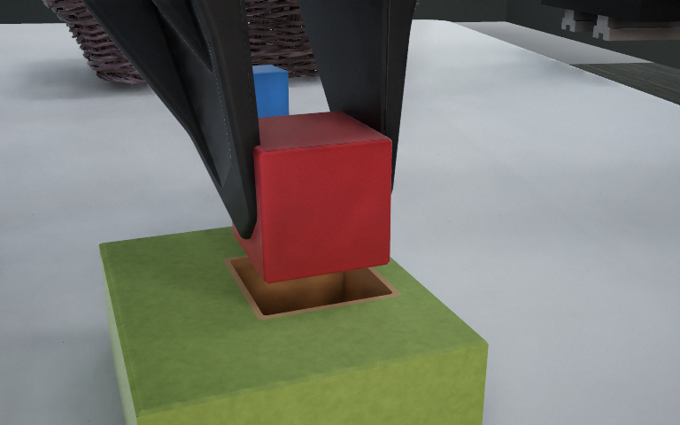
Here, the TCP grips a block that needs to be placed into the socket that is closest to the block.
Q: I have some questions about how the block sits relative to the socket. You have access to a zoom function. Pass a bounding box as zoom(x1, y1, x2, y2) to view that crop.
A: zoom(70, 60, 380, 370)
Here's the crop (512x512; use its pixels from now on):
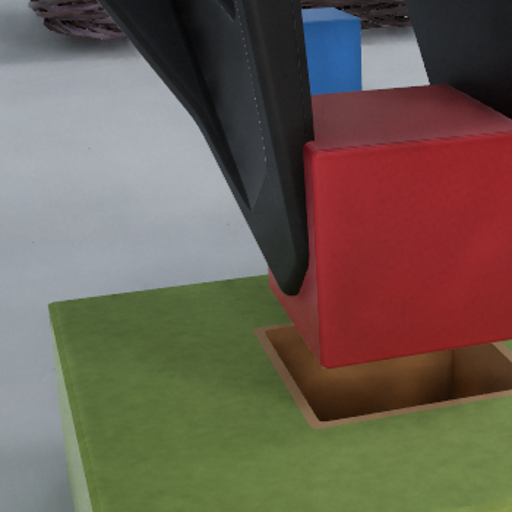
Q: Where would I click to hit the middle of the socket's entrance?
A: (392, 356)
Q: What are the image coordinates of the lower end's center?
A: (393, 313)
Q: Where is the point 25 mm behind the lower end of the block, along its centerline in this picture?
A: (389, 139)
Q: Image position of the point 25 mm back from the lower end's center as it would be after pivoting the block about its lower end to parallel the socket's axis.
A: (390, 139)
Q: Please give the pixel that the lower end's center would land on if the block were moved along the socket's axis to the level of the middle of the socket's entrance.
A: (393, 354)
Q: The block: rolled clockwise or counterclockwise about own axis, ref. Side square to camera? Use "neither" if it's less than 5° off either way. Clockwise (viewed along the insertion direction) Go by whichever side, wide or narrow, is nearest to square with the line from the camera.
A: Counterclockwise
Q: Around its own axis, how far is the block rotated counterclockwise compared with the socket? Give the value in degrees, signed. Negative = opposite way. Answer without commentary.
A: 0
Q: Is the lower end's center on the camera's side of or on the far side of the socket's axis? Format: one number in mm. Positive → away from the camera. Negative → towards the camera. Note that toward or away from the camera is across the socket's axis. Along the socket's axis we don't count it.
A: 0.6
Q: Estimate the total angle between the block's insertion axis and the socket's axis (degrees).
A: 0°
